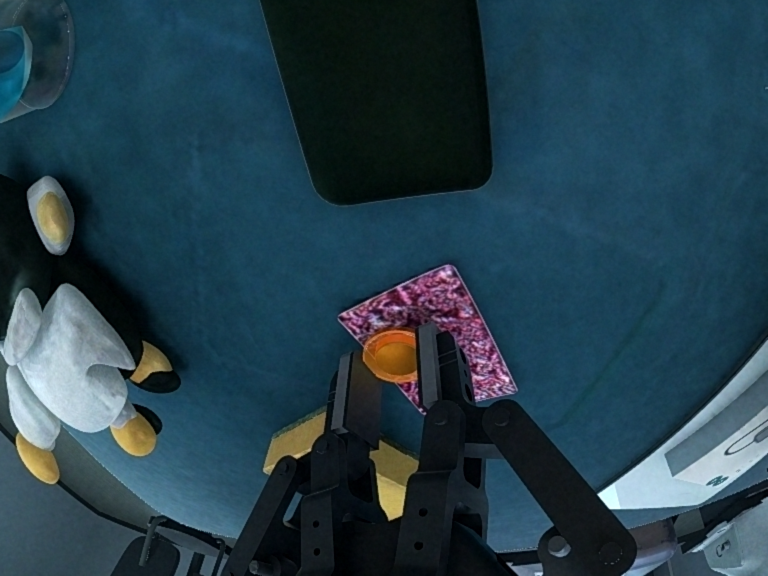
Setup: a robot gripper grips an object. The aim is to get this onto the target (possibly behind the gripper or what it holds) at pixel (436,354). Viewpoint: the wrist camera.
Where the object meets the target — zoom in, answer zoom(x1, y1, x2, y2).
zoom(110, 80, 550, 520)
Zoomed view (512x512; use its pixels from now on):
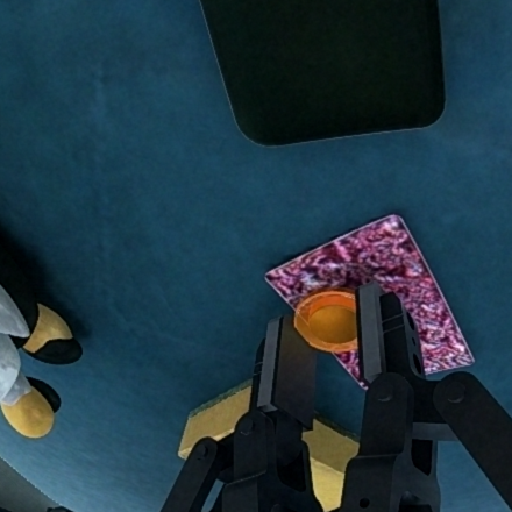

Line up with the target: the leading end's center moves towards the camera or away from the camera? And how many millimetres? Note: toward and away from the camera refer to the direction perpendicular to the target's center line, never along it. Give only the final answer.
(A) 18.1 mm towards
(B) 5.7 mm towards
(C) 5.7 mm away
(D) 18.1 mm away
D

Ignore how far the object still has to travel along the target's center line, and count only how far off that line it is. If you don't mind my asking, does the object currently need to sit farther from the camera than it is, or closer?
farther

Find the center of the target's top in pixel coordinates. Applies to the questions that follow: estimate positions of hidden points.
(379, 319)

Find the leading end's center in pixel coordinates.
(336, 315)

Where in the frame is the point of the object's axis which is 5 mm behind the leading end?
(335, 325)

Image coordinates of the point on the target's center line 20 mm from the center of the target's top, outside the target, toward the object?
(379, 356)

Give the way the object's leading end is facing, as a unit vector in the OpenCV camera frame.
[0.08, -0.58, 0.81]

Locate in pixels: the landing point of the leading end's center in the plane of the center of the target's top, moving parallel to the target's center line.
(339, 284)
